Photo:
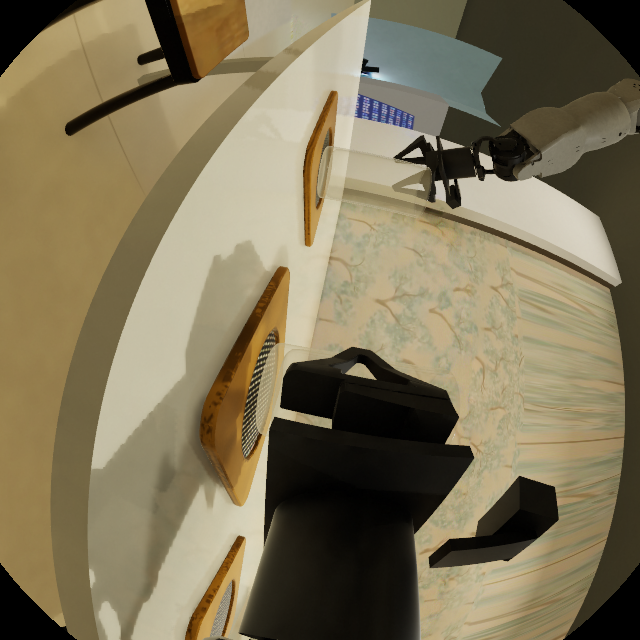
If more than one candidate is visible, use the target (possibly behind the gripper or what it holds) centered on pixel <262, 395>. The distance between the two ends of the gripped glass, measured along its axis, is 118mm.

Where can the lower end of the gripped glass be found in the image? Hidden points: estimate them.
x=267, y=388

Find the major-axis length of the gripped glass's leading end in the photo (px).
90 px

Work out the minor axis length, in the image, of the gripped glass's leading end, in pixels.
17 px

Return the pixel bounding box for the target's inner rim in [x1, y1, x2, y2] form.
[242, 329, 279, 458]

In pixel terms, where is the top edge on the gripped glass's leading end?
x=276, y=344

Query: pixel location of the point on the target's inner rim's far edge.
x=272, y=396

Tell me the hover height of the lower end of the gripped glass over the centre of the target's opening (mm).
5.4 mm

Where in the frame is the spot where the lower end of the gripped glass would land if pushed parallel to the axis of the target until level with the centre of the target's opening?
x=259, y=386

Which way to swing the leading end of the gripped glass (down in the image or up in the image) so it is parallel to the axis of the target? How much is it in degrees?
Up, 1°

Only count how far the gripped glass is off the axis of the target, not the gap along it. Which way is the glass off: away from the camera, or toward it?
toward

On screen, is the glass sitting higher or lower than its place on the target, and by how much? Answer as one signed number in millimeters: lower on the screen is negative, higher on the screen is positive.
+5.6 mm

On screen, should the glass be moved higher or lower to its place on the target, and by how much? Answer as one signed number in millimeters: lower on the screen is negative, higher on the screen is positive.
-5.6 mm

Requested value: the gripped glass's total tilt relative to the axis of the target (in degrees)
1°
